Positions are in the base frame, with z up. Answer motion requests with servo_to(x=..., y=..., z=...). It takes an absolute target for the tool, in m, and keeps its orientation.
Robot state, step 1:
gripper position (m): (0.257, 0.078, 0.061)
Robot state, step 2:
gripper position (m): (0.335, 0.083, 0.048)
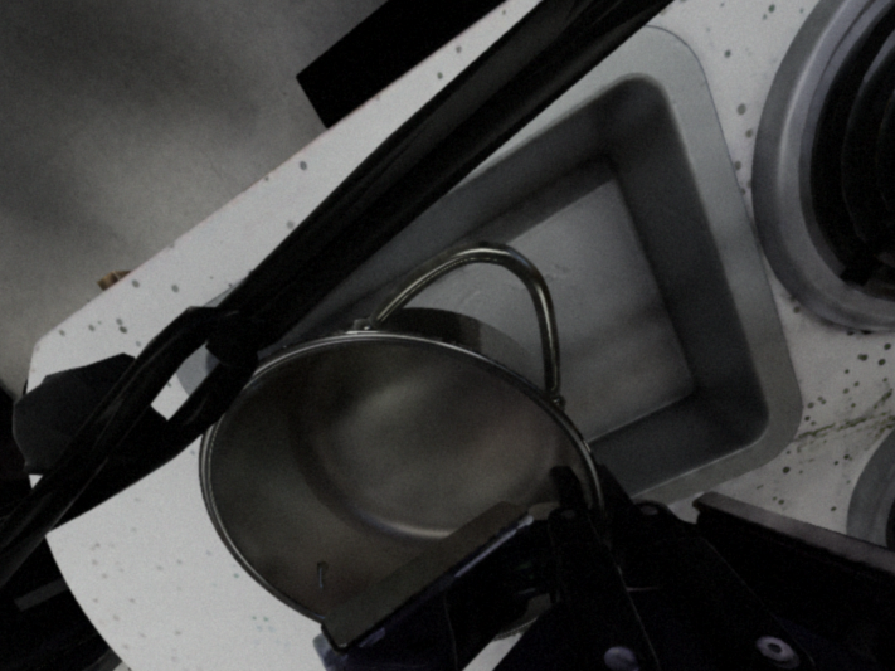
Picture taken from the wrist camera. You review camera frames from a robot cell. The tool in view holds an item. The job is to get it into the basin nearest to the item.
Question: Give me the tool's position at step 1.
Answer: (0.257, 0.078, 0.061)
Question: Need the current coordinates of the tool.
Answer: (0.335, 0.083, 0.048)
